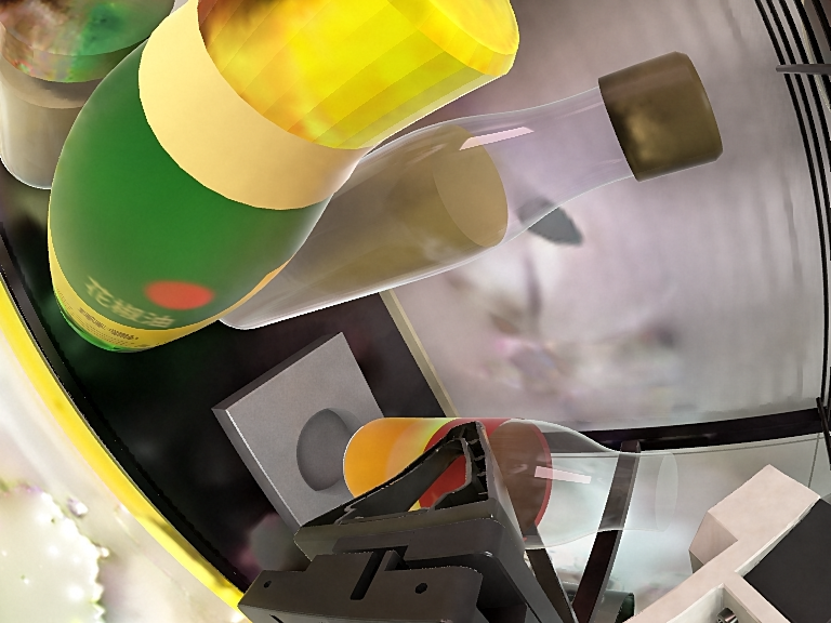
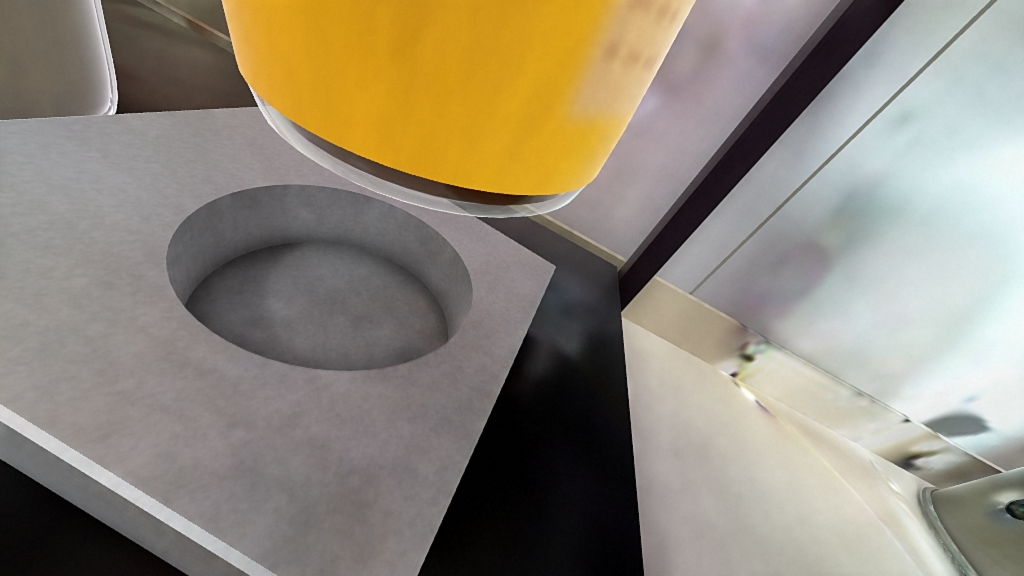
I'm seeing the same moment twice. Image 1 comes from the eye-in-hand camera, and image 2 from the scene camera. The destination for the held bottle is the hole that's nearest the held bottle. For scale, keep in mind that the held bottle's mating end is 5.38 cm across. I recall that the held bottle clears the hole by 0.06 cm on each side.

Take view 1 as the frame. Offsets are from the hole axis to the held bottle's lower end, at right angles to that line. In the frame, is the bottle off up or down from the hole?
down
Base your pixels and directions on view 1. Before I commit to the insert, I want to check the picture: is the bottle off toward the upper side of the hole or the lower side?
It's off toward the lower side in the picture.
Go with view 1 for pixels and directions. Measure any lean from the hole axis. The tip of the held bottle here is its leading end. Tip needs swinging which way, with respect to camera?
Toward the camera.
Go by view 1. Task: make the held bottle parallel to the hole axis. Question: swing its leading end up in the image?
No
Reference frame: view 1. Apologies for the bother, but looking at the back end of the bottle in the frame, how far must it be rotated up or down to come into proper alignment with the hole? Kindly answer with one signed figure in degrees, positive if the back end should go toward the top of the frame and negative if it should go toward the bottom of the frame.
+2°
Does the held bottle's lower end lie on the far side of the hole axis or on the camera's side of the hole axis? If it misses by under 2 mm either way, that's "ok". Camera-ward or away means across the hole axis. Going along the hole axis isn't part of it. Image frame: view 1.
Far side
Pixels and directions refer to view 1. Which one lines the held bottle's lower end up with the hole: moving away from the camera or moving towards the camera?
Towards
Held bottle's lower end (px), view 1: x=380, y=463
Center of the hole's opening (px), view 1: x=334, y=451
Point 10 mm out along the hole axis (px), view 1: x=344, y=453
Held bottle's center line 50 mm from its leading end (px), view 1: x=440, y=473
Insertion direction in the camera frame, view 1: [-0.74, 0.16, 0.66]
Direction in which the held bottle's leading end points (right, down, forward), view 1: [-0.63, 0.18, 0.75]
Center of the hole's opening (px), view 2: x=350, y=258
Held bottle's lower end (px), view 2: x=441, y=132
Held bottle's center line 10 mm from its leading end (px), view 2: x=453, y=66
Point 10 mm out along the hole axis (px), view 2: x=358, y=220
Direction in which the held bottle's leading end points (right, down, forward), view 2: [-0.32, 0.68, 0.66]
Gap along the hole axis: 32 mm
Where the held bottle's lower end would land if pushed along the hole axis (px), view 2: x=395, y=271
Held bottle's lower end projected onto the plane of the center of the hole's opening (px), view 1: x=345, y=458
